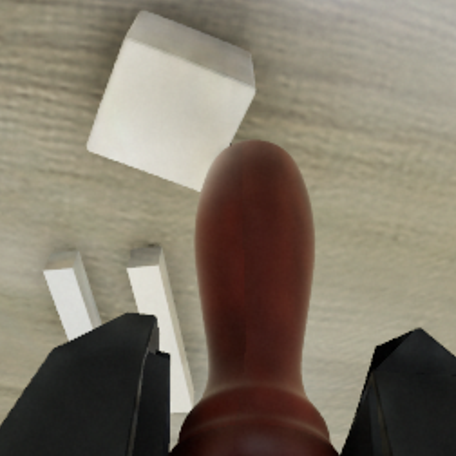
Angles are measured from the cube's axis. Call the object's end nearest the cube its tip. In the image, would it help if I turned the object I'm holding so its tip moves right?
No
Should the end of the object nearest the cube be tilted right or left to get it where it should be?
left
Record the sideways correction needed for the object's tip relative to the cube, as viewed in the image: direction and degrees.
Left, 2°
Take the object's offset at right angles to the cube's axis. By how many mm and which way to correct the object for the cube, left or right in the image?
18 mm left
